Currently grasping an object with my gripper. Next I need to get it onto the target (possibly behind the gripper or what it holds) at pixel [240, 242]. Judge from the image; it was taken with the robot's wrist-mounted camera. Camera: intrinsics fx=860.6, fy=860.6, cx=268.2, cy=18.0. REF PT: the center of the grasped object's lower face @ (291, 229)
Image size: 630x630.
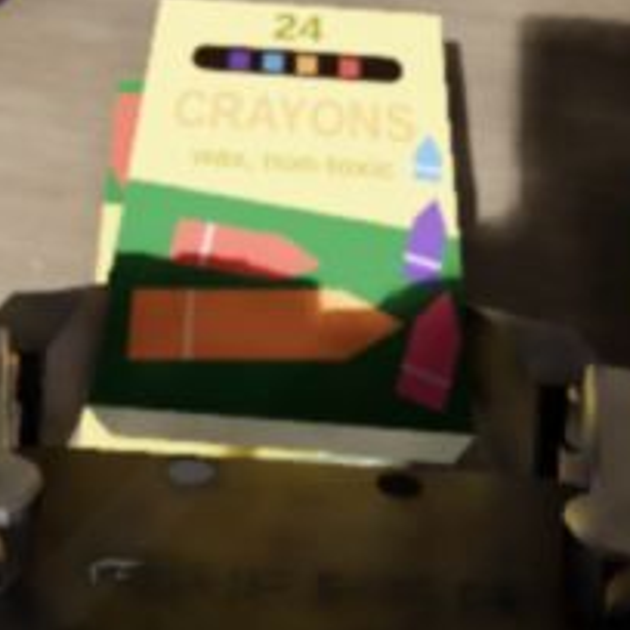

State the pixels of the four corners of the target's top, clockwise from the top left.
(115, 78), (363, 79), (404, 456), (74, 461)

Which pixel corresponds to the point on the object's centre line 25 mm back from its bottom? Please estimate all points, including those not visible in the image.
(297, 176)

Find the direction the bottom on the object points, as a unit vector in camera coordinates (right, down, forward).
[-0.03, 0.64, 0.77]

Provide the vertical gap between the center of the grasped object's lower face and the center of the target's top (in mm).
10.1 mm

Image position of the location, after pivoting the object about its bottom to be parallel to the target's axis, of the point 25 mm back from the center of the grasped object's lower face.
(298, 178)

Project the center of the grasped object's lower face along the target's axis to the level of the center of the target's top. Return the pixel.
(289, 247)

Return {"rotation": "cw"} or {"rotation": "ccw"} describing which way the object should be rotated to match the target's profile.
{"rotation": "ccw"}

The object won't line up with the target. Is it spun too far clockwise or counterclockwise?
It's spun 5° too far clockwise.

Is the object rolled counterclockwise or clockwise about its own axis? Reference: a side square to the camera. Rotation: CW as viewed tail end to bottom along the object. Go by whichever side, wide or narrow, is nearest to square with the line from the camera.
Counterclockwise

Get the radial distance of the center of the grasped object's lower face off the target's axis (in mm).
11.8 mm
